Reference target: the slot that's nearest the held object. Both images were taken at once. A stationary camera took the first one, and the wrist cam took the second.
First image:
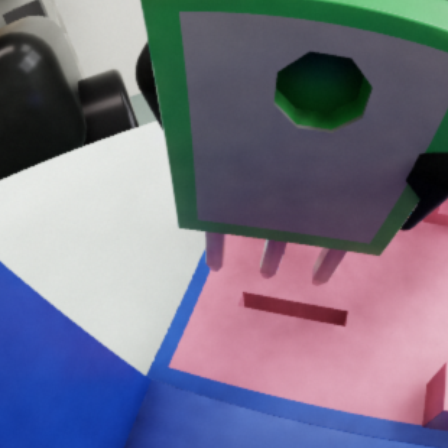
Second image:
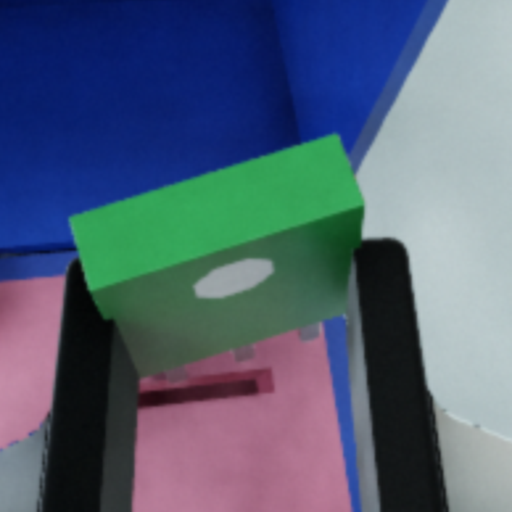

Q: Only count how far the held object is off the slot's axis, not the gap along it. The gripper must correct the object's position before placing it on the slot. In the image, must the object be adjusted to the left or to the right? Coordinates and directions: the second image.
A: To the left
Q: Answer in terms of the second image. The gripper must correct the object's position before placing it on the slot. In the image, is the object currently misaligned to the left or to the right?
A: To the right
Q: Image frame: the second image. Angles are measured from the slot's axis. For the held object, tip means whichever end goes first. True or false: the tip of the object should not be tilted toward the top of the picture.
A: False
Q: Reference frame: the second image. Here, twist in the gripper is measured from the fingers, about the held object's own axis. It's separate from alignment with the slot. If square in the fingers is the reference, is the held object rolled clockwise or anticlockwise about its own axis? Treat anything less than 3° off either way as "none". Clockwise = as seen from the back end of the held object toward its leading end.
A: anticlockwise
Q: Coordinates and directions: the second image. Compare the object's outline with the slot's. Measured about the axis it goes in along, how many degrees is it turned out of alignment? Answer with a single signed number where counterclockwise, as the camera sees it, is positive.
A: +9 degrees
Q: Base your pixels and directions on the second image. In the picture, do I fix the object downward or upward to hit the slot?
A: Fix it downward in the picture.
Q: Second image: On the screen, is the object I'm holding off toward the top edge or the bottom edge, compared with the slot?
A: top
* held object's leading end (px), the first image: [265, 276]
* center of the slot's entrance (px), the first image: [292, 308]
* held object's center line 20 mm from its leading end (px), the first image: [283, 216]
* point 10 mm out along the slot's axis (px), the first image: [294, 281]
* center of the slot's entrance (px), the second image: [198, 388]
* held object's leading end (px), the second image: [243, 358]
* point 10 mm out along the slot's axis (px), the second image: [207, 380]
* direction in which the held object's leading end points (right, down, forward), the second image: [0.08, 0.35, 0.93]
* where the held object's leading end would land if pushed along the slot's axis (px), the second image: [229, 371]
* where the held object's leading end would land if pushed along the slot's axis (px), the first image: [267, 312]
